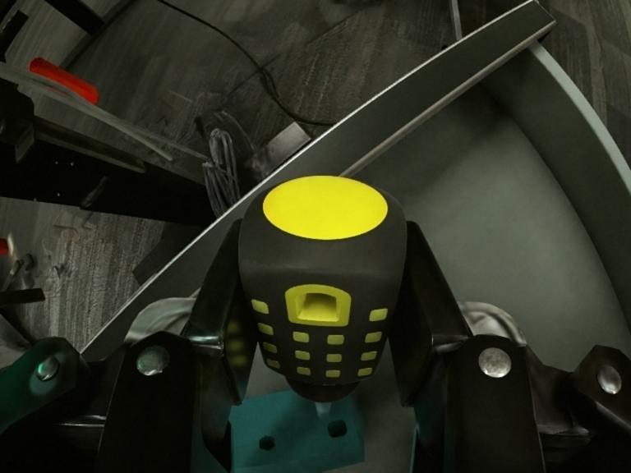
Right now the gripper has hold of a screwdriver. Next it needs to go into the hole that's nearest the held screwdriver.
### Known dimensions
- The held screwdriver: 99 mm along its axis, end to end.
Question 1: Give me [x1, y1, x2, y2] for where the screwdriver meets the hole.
[280, 360, 380, 460]
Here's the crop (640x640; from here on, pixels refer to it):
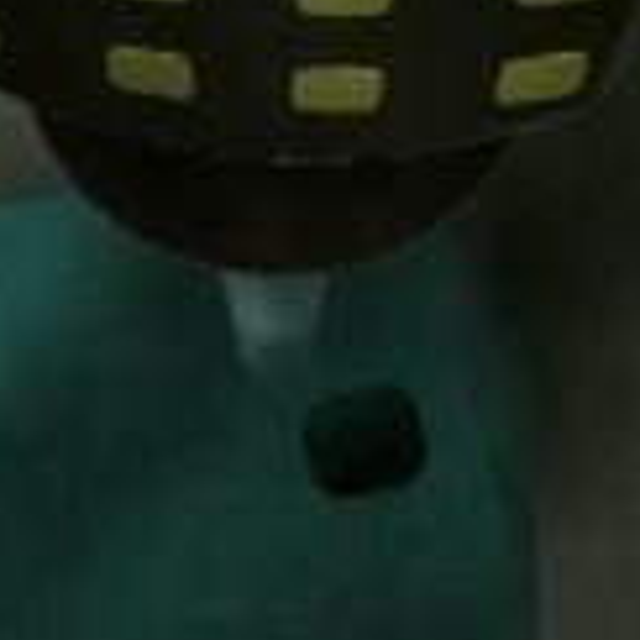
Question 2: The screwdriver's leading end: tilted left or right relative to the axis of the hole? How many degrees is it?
left, 8°
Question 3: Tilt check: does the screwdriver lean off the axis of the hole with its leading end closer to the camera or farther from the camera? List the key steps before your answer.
Leading end at (272, 356)
30 mm back along its center line: (275, 155)
If it were straight, that would be at (171, 110)
The difference has a component of 70.0 px closer to the camera
At about 15.54 px/mm, that's 70.0 / 15.54 = 4.5 mm
Its rear end leans asin(4.5 / 30) = 9° that way, so its leading end points farther from the camera
So: farther
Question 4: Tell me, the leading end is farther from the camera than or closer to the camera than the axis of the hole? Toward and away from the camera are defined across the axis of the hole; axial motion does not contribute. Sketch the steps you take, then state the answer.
Leading end at (272, 356), hole at (363, 440)
Gap along the axis ≈ 6.1 mm
Pushed straight in, it lands at (288, 395)
Its miss has a component of 68.2 px farther from the camera
Scale that way ≈ 13.16 px/mm
Offset = 68.2 / 13.16 = 5.2 mm
So: farther
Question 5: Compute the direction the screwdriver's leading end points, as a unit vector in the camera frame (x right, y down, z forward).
[0.01, 0.80, 0.60]
